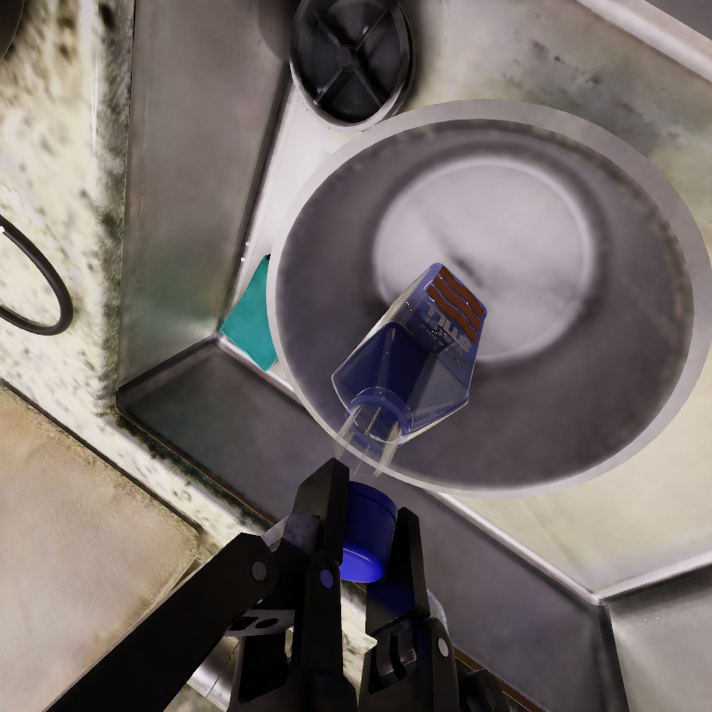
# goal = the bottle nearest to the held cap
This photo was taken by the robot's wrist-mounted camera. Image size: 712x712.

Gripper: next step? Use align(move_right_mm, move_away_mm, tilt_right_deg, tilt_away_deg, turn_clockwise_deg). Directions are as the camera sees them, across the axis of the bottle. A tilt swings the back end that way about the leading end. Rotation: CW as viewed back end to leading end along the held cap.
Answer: align(-7.9, -2.9, -10, -7, 0)
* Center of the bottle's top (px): (359, 454)
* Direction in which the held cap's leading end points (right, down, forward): [0.25, -0.62, 0.74]
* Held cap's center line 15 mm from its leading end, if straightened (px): (341, 537)
